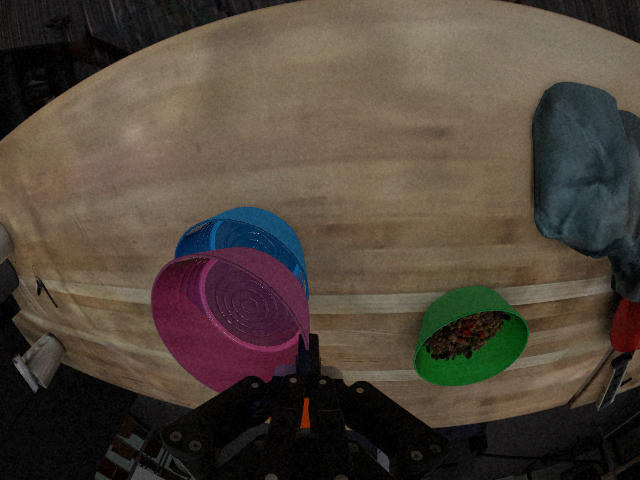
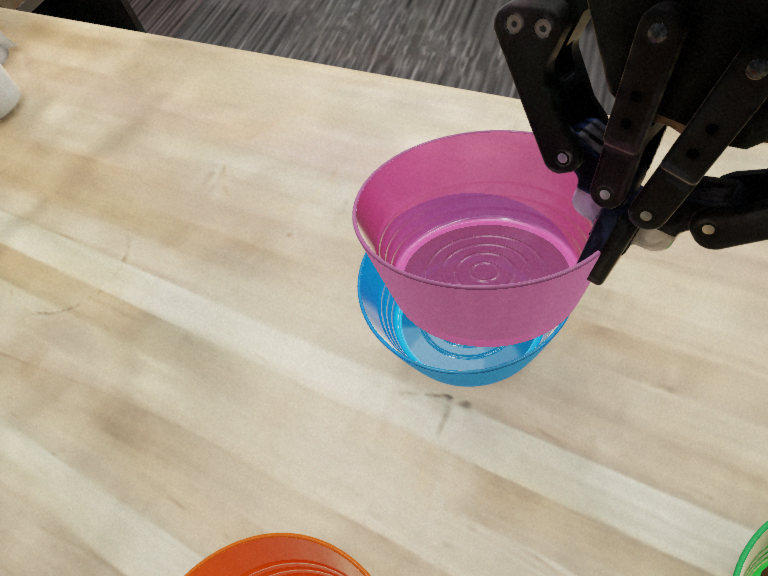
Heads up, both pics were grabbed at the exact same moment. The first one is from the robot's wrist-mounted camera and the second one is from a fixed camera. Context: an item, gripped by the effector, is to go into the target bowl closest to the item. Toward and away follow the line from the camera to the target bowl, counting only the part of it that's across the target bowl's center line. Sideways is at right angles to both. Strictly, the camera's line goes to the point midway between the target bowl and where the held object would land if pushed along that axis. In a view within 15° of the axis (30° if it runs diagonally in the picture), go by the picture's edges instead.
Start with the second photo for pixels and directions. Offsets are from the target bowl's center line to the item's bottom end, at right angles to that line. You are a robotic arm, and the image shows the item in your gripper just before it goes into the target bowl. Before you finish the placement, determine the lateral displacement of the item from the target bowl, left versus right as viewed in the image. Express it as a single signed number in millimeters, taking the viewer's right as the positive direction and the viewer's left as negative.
+10.3 mm

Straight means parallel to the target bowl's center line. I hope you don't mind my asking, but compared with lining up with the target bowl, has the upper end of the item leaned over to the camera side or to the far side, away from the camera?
Far side

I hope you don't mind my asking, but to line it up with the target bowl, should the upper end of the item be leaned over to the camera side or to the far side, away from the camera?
Camera side

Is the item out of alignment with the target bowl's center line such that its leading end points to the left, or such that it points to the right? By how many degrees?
2 degrees left

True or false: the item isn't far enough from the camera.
True

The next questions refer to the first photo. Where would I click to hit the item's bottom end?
(251, 303)

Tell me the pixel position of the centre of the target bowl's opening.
(237, 284)

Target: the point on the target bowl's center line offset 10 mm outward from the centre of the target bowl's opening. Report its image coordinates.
(233, 292)

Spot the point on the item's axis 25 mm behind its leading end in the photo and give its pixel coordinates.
(236, 320)

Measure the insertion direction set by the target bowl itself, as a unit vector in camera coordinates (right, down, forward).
[0.13, -0.51, 0.85]

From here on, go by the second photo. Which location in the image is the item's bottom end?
(484, 277)

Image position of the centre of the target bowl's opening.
(464, 273)

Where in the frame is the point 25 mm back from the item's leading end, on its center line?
(483, 238)

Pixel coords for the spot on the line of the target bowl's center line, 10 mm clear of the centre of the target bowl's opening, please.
(463, 262)

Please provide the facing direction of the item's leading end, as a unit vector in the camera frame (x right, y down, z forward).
[0.14, 0.72, 0.68]

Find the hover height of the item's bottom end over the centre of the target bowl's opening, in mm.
13.9

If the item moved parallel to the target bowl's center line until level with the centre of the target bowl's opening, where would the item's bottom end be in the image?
(485, 291)

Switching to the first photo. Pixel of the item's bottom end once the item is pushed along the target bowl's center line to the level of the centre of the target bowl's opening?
(256, 291)

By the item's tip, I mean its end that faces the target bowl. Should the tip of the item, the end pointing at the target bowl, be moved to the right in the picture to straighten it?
No

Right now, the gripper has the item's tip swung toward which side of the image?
Right
